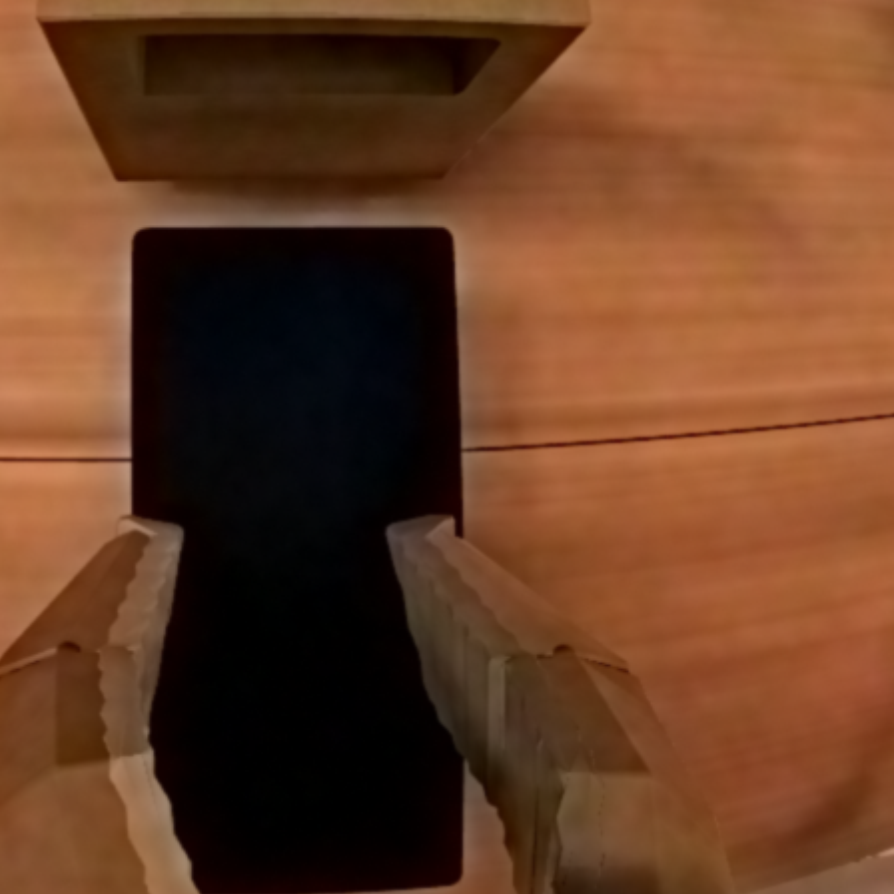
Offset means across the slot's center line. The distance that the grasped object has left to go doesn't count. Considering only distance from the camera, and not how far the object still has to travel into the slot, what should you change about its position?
Move it closer to the camera
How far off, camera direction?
28.9 mm too far from the camera.
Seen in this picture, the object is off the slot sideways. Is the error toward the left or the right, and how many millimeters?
Toward the left, 3.9 mm
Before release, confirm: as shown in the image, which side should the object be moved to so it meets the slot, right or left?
Right
